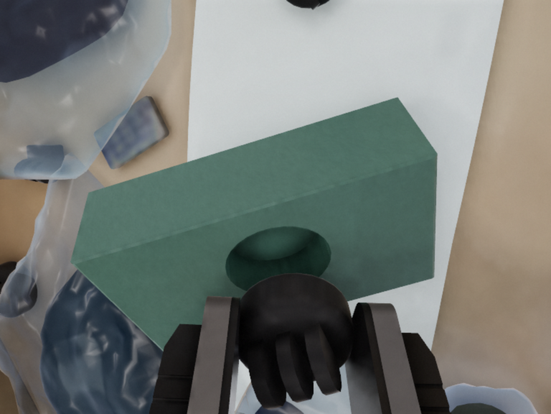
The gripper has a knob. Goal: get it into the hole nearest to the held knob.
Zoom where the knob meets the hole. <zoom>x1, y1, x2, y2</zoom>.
<zoom>170, 94, 490, 414</zoom>
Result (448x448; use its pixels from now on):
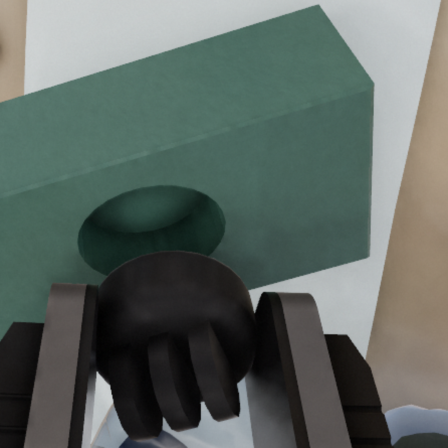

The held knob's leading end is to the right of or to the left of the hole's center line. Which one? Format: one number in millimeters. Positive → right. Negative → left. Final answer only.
0.9

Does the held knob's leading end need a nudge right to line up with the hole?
no

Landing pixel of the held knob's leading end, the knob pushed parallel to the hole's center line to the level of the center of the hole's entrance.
[158, 240]

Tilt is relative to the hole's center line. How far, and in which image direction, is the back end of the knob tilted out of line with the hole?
6.3° to the left

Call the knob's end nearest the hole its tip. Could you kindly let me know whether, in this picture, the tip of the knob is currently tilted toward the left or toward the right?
The tip is tilted toward the right.

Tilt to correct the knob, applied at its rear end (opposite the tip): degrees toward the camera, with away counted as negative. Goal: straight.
-14.1°

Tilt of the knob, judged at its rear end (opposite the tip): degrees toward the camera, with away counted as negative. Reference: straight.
14.1°

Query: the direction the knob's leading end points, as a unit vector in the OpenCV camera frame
[0.00, -0.52, 0.86]

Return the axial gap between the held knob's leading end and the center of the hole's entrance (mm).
14.8 mm

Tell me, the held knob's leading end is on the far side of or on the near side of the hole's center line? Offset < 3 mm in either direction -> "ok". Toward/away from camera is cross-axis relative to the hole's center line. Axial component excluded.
ok

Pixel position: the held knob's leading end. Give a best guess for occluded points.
[171, 309]

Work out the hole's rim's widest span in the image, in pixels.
149 px

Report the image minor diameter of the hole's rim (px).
93 px

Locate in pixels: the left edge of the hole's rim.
[78, 251]

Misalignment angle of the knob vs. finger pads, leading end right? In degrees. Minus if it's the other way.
0.1

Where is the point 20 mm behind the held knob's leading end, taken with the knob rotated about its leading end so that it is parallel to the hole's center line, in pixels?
[195, 430]
